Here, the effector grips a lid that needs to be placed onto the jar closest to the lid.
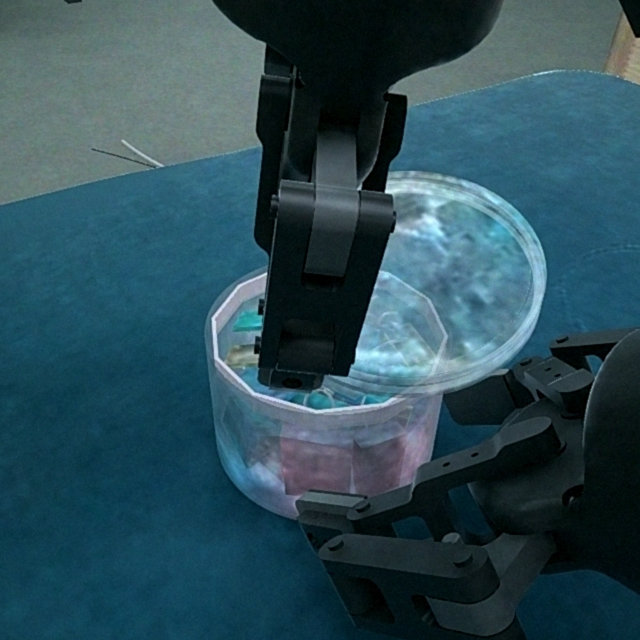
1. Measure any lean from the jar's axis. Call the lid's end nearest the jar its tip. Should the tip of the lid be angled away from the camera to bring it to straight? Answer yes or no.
no
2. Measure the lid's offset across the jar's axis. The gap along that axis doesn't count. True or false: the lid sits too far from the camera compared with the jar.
True
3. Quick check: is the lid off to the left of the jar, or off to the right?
It's off to the right.
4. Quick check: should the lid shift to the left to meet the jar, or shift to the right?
It should shift to the left.
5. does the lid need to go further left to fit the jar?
yes
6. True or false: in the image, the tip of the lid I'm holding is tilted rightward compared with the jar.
True
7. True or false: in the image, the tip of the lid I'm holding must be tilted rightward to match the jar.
False
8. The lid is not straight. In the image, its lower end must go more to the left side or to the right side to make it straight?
left
